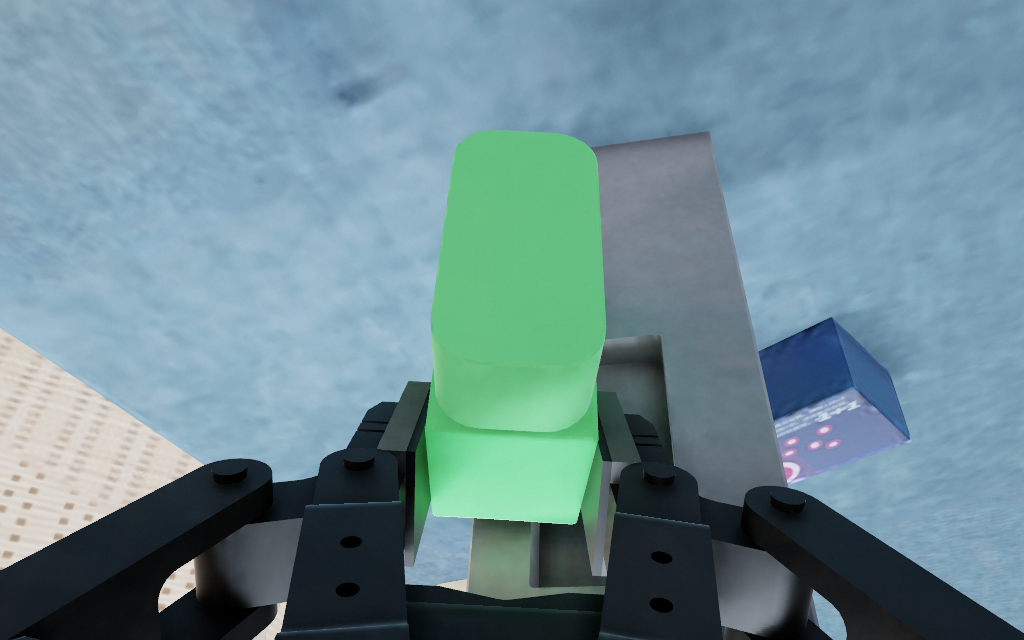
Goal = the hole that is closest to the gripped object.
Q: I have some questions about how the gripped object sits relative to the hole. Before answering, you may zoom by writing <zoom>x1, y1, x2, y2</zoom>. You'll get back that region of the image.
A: <zoom>230, 90, 780, 640</zoom>
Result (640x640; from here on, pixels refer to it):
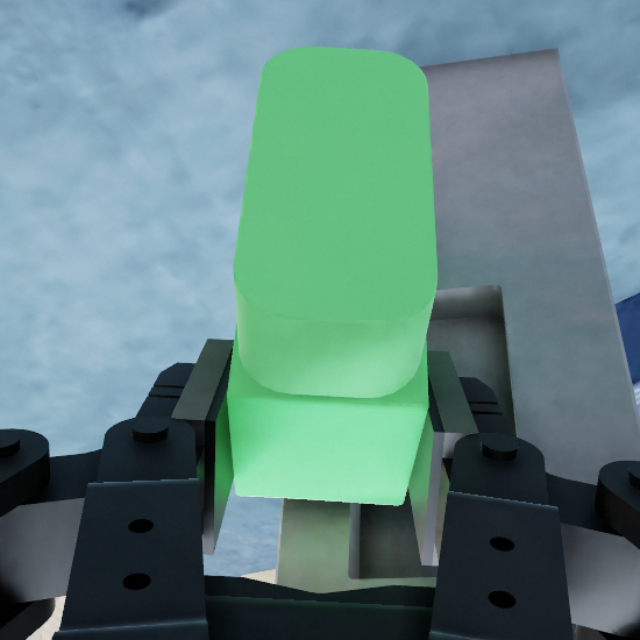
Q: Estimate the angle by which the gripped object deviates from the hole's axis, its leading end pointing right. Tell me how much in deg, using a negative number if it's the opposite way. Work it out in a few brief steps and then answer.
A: Leading end at (327, 359)
50 mm back along its center line: (341, 190)
If it were straight, that would be at (267, 188)
The difference has a component of 71.4 px right
At about 6.13 px/mm, that's 71.4 / 6.13 = 11.6 mm
Its back end leans asin(11.6 / 50) = 13° that way, so its leading end points left
So: -13
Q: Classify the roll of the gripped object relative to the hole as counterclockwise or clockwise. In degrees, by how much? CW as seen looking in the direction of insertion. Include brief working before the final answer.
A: Across its leading end, its midline runs from (251, 354) to (402, 363)
Matched to the hole, that would run from (251, 354) to (402, 363)
So it's rolled about 0°
So: 0 degrees
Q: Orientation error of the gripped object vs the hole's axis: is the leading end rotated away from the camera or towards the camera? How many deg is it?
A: Away, 4 degrees
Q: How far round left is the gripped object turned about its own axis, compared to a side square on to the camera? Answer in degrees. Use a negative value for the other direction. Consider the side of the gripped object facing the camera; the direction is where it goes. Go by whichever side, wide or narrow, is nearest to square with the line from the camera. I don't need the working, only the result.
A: -2
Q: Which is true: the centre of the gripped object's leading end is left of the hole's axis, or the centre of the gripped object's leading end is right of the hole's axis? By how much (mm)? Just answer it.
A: Left, 17.4 mm
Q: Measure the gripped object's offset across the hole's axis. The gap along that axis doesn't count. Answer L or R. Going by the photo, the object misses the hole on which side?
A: L
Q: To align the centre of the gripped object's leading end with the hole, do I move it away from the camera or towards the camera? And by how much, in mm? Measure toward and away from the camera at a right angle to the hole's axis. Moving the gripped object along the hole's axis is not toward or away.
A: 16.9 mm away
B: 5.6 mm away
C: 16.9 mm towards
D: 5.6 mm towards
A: C
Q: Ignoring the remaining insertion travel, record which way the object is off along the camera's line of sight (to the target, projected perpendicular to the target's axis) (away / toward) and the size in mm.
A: Away, 16.9 mm
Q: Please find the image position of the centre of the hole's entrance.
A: (432, 416)
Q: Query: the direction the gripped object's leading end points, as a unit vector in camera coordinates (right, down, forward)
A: [-0.05, 0.63, 0.77]
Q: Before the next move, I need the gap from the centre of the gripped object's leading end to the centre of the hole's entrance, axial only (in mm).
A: 4.9 mm
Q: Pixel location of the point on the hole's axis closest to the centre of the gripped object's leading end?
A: (430, 403)
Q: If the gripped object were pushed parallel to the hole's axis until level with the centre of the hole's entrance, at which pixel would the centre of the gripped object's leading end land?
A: (331, 372)
